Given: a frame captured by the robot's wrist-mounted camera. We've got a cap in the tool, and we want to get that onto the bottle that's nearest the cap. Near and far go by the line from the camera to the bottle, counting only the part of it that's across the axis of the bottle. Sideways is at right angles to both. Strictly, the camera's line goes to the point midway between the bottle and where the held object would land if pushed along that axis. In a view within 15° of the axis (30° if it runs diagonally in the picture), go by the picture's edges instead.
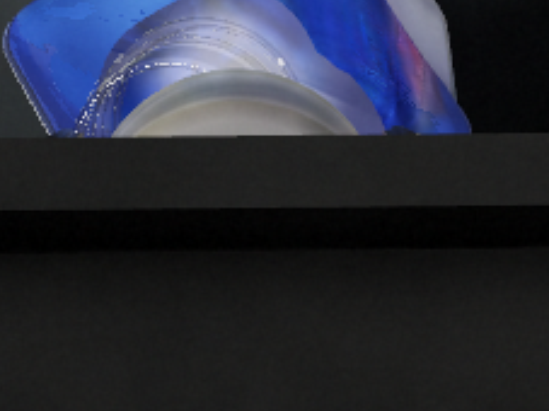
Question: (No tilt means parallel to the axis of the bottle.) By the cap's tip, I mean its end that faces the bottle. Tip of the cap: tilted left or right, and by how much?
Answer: Left by 5°
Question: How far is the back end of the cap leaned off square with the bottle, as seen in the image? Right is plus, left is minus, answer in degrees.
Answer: 5°
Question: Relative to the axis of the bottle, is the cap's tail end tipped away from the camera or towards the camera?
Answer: towards
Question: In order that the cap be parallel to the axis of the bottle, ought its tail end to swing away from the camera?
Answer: yes
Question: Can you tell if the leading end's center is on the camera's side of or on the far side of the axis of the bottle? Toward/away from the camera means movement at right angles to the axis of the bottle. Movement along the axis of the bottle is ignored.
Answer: camera's side
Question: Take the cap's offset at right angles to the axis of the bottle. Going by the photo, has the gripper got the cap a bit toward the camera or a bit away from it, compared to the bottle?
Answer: A bit toward the camera, 8.2 mm.
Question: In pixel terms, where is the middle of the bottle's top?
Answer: [167, 162]
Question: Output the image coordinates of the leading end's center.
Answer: [235, 222]
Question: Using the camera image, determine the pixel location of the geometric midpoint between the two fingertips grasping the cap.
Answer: [224, 156]
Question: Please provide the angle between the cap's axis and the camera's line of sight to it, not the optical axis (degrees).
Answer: 13
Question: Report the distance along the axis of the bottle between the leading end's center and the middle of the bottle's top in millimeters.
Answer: 29.5 mm
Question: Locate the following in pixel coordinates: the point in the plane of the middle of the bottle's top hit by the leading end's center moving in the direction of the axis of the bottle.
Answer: [262, 162]
